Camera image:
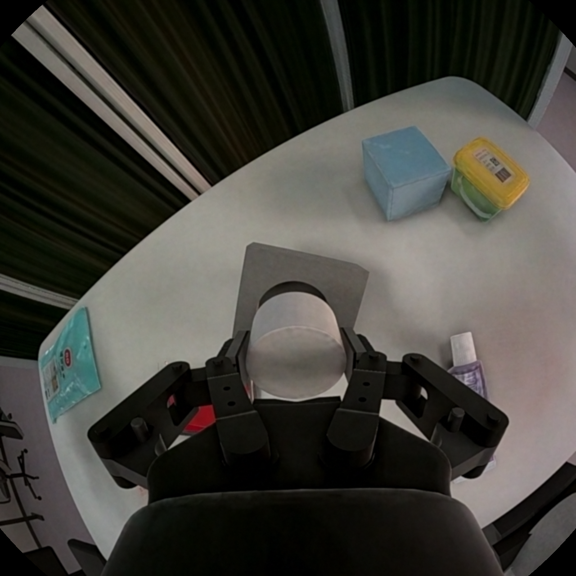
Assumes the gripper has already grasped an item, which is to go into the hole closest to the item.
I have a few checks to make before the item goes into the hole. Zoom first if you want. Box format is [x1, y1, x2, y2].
[190, 190, 380, 380]
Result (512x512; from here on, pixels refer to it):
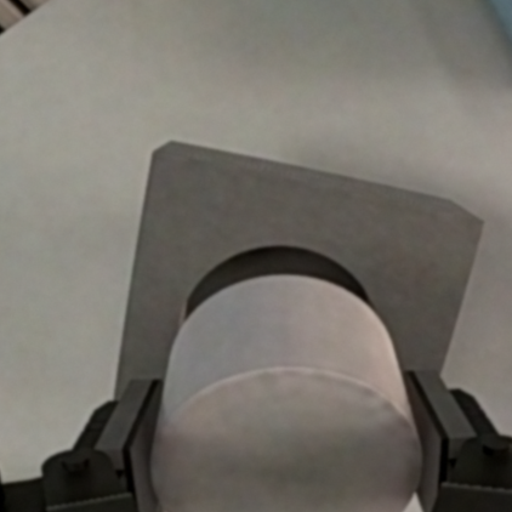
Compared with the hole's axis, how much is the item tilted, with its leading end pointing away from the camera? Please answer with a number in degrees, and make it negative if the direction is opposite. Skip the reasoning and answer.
-12
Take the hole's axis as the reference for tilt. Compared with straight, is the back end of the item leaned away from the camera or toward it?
Away from the camera
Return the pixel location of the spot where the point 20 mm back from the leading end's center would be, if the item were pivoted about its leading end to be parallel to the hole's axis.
(284, 410)
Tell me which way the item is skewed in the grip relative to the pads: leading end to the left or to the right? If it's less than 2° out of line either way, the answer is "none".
none
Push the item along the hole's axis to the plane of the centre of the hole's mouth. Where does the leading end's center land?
(279, 325)
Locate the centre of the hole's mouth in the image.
(278, 344)
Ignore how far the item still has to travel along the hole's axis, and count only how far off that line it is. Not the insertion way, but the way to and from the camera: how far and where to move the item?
6 mm farther from the camera
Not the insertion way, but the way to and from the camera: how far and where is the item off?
6 mm too close to the camera
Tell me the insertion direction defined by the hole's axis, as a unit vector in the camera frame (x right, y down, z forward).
[0.00, -0.25, 0.97]
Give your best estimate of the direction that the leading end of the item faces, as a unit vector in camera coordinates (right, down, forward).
[0.00, -0.45, 0.90]
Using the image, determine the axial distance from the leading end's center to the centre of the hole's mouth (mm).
34
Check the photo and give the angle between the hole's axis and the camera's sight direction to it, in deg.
21
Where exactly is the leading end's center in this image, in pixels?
(282, 372)
